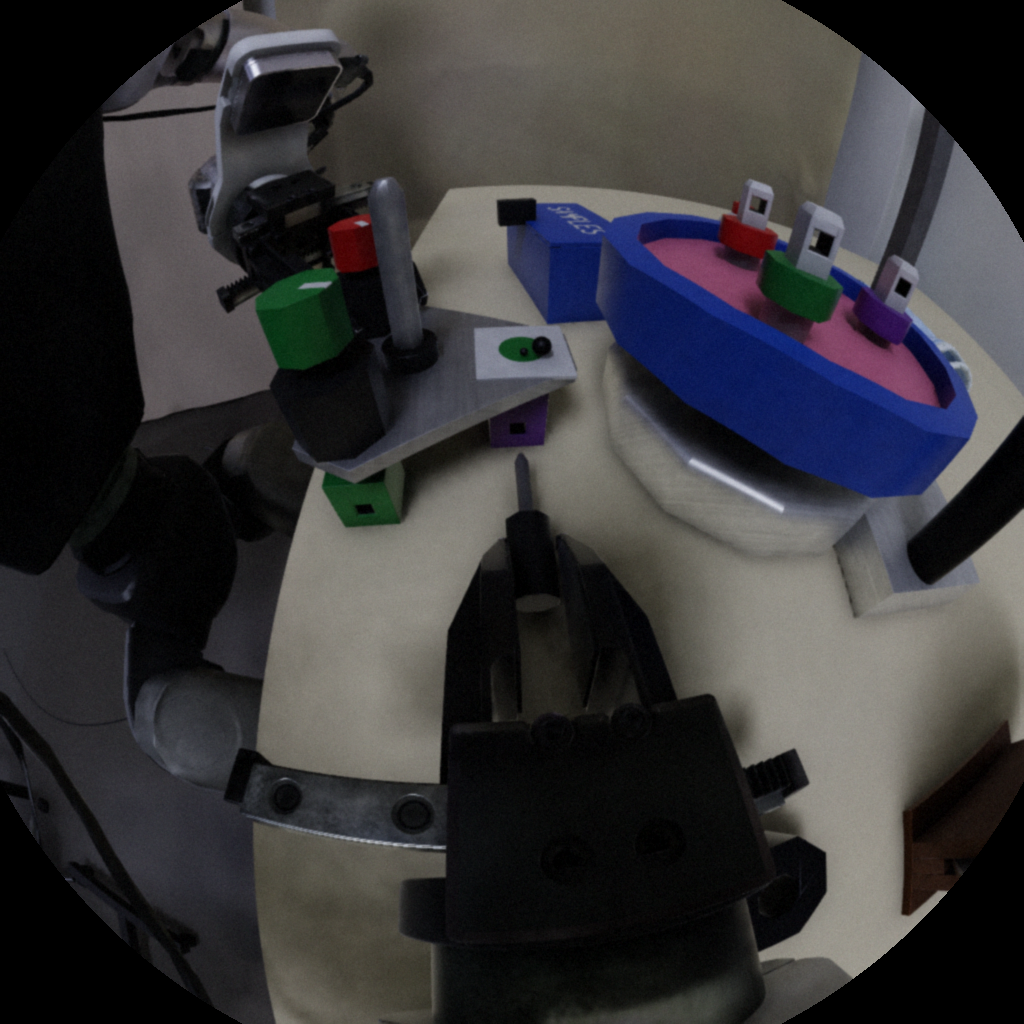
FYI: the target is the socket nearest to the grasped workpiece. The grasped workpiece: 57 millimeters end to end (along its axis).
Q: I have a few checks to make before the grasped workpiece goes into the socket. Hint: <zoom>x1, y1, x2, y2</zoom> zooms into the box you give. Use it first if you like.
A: <zoom>480, 400, 610, 530</zoom>
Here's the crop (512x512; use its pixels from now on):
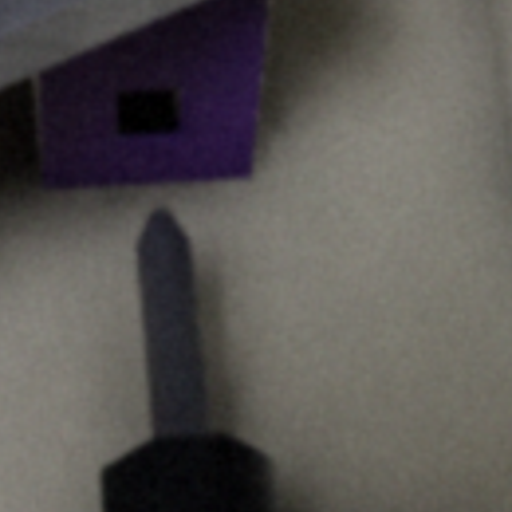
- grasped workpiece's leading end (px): [159, 213]
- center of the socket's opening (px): [149, 116]
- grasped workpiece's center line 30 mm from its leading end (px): [188, 488]
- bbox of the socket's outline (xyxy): [118, 91, 180, 140]
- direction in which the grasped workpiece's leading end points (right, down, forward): [-0.06, -0.83, 0.56]
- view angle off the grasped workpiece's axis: 48 deg
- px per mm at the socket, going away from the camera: 7.1
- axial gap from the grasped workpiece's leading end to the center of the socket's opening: 15 mm
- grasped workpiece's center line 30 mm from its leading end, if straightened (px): [196, 490]
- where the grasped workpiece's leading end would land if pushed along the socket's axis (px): [144, 99]
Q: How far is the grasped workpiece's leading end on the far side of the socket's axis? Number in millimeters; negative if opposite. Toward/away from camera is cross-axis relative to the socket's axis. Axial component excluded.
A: -2
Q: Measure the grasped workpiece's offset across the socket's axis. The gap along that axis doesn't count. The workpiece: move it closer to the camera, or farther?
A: Farther
